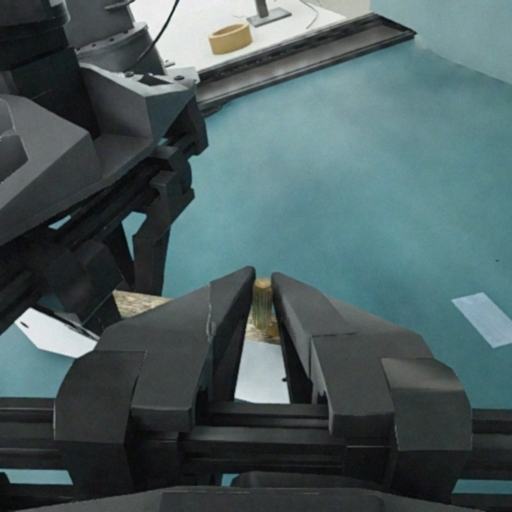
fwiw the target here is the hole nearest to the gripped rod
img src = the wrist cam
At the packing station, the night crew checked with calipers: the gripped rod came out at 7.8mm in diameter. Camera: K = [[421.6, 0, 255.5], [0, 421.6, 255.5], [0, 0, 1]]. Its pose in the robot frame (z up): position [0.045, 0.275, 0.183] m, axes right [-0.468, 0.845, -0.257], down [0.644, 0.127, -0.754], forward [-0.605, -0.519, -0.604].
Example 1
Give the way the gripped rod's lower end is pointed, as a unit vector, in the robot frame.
[0.11, -0.25, -0.96]
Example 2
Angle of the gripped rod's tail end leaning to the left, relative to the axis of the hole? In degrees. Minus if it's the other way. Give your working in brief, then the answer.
Lower end at (261,325)
20 mm back along its center line: (262,290)
If it were straight, that would be at (248,291)
The difference has a component of 13.4 px to the right
At about 2.6 px/mm, that's 13.4 / 2.6 = 5.2 mm
Its tail end leans asin(5.2 / 20) = 15° that way, so its lower end points to the left
Answer: -15
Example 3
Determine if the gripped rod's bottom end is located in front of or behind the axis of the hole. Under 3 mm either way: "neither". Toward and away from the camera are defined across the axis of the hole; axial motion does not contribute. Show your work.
Lower end at (261,325), hole at (278,329)
Gap along the axis ≈ 1.5 mm
Pushed straight in, it lands at (262,327)
Its miss has a component of 7.0 px away from the viewer
Scale that way ≈ 1.8 px/mm
Offset = 7.0 / 1.8 = 3.9 mm
Answer: behind
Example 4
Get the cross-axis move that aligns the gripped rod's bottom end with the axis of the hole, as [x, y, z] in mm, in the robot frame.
[-1.1, 7.0, 0.0]
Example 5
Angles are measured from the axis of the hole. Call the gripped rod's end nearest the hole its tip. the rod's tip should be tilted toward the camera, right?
yes
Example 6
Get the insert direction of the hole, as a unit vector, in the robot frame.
[0.00, 0.00, -1.00]
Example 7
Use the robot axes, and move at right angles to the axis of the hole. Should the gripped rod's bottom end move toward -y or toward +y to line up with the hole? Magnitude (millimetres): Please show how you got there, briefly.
Move to the right ≈ 5.9 mm, along [-0.68, 0.74, 0.00]
Move away from the viewer ≈ -3.9 mm, along [-0.74, -0.68, 0.00]
y: 5.9 × 0.74 + -3.9 × -0.68 = 7.0 mm
Answer: 7.0 mm +y
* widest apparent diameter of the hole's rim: 20 px
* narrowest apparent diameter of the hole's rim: 15 px
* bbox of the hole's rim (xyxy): [268, 321, 287, 336]
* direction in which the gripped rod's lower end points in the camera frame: [-0.02, 0.76, 0.65]
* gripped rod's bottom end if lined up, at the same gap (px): (277,326)
